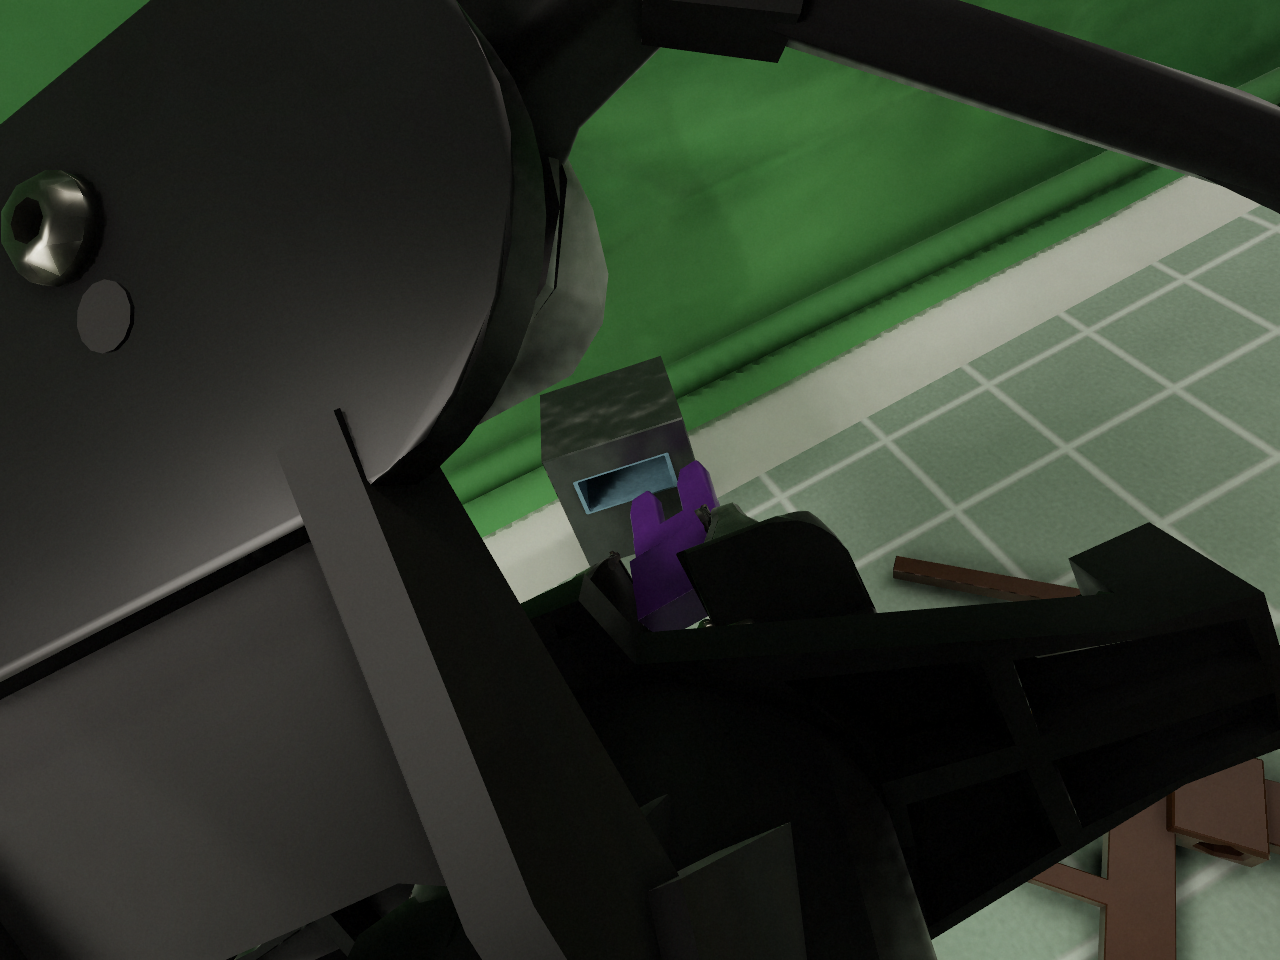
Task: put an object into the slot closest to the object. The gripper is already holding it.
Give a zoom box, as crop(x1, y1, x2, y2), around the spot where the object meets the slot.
crop(530, 380, 840, 690)
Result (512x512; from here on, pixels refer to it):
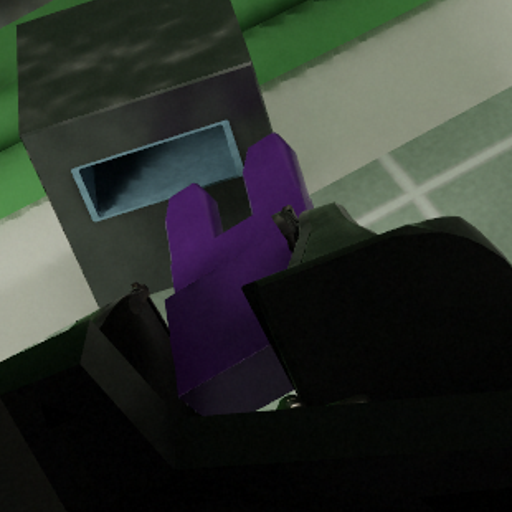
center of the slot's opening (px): [159, 172]
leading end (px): [225, 169]
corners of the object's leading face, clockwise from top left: [164, 197], [275, 127], [288, 141], [177, 210]
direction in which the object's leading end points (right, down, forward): [-0.11, -0.62, 0.77]
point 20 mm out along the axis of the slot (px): [172, 242]

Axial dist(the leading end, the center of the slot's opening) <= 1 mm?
no
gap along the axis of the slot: 4.2 mm
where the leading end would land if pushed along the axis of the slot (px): [221, 156]

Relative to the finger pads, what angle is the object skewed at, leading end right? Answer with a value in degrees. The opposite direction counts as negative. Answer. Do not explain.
0

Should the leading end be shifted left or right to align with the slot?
left

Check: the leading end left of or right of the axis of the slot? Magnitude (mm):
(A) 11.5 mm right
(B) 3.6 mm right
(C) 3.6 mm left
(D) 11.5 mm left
A

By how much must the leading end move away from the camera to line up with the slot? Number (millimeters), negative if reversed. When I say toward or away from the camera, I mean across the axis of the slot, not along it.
0.3

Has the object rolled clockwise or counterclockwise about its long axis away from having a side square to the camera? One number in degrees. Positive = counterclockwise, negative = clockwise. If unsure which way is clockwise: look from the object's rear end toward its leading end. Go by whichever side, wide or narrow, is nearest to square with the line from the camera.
25

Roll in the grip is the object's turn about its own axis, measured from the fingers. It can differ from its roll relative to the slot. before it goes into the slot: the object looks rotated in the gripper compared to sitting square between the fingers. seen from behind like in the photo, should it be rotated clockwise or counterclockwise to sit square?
clockwise

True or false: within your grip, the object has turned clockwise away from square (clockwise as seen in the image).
False

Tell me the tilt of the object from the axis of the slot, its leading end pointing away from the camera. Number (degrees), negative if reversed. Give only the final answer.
-3

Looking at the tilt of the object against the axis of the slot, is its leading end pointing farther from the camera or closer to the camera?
closer

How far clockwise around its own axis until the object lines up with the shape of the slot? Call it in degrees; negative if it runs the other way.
20

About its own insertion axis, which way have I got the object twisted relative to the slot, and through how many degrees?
Counterclockwise, through 20 degrees.

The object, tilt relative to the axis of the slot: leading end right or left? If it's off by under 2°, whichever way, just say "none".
none
